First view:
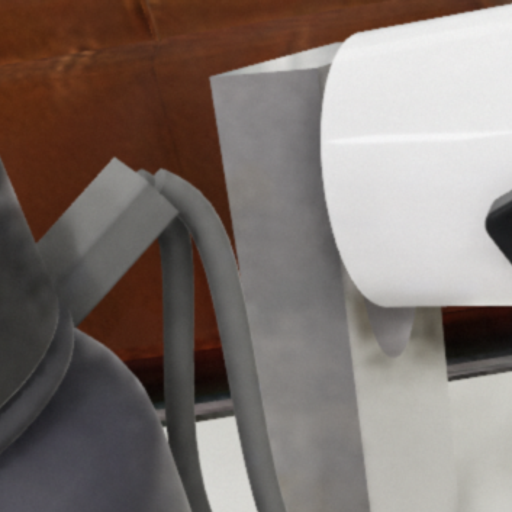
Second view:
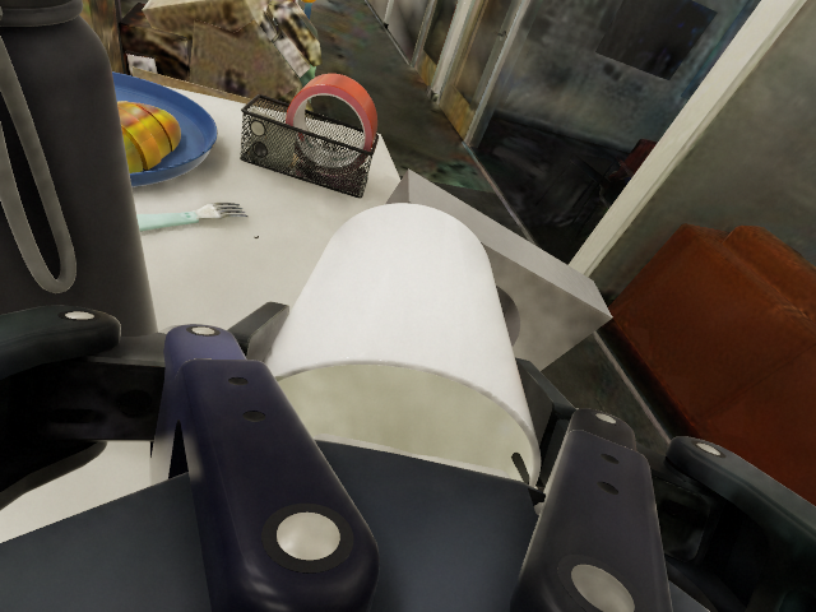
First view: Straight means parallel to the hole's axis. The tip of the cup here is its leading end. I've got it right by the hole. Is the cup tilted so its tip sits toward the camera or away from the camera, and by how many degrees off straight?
Tip away from the camera, 7°
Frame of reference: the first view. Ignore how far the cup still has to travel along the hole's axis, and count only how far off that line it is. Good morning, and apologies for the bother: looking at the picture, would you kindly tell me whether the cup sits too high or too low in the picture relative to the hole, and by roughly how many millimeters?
Too high, by 15 mm
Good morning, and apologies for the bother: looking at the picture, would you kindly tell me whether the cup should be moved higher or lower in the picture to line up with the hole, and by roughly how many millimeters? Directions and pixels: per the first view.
Lower, by 15 mm
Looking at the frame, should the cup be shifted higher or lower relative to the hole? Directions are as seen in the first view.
Lower
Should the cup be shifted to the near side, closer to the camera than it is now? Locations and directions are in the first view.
No
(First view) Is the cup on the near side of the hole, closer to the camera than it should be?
Yes
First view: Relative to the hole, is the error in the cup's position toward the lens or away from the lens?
Toward the lens
